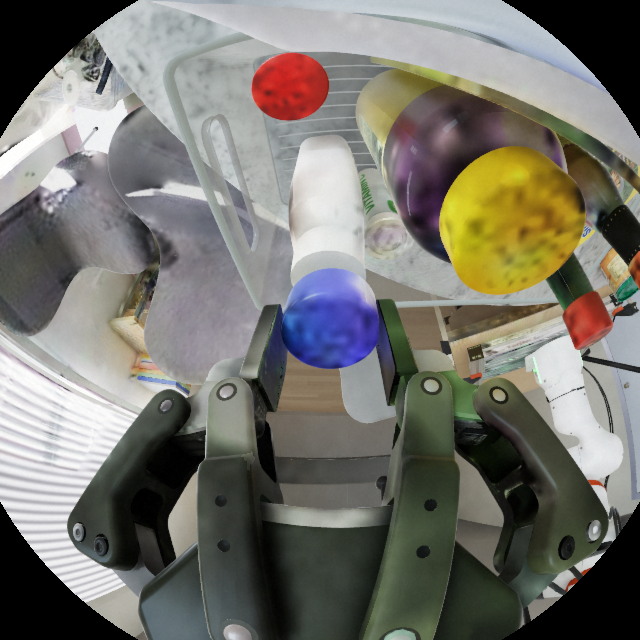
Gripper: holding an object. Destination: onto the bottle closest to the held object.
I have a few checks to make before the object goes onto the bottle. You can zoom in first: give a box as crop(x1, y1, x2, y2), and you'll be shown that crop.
crop(270, 210, 440, 380)
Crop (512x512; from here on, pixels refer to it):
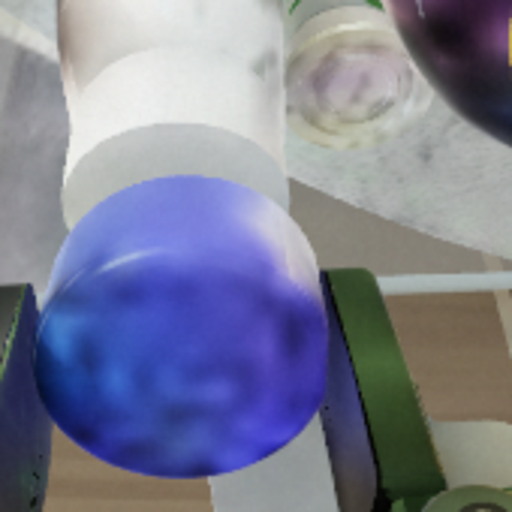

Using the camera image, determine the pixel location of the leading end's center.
(184, 299)

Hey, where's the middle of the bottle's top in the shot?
(176, 210)

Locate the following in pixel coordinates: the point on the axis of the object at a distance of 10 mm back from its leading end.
(183, 345)

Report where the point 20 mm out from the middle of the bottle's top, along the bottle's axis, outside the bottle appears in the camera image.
(179, 319)

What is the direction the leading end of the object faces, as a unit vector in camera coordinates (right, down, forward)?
[0.05, -0.64, 0.77]

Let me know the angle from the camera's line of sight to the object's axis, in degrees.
37

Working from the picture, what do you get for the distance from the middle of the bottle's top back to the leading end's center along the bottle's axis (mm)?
16

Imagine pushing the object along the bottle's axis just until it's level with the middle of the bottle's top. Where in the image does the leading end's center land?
(182, 212)

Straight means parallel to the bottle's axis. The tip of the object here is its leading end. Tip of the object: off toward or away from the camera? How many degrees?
Away, 18°

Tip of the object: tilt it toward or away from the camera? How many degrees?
Toward, 18°

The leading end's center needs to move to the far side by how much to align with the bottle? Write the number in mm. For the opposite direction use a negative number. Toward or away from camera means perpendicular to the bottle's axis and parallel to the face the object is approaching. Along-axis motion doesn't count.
0

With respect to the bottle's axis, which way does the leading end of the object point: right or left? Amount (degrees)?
2° right

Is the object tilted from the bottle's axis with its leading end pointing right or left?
right
